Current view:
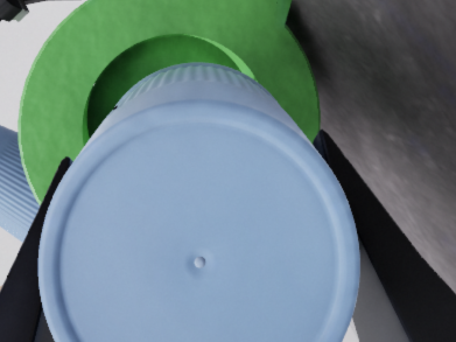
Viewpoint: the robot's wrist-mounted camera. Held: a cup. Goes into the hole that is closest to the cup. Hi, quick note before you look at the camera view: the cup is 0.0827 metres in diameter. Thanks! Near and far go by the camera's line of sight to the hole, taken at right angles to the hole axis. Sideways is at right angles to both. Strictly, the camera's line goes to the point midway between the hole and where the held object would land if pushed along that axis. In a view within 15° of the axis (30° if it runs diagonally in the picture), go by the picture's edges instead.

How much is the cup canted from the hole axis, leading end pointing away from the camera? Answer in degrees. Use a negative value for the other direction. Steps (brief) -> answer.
If it were straight, the cup would be seen about 19° from end-on
It's seen about 9° from end-on
Its back end leans 19 - 9 = 10° nearer to the camera, so its leading end points further from the camera
=> +10
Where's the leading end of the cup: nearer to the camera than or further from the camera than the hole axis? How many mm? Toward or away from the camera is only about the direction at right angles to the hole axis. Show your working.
Leading end at [197, 162], hole at [178, 127]
Gap along the axis ≈ 28.6 mm
Pushed straight in, it lands at [188, 144]
Its miss has a component of 19.9 px further from the camera
Scale that way ≈ 2.04 px/mm
Offset = 19.9 / 2.04 = 9.8 mm
=> further, 9.8 mm
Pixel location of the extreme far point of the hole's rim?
[220, 204]
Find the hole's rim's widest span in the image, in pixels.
188 px
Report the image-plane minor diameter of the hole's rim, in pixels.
180 px
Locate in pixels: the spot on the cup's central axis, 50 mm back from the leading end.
[198, 189]
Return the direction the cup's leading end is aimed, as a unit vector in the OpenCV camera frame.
[-0.02, 0.07, 1.00]
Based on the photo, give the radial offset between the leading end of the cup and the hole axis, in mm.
9.8 mm
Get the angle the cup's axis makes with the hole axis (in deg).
12°
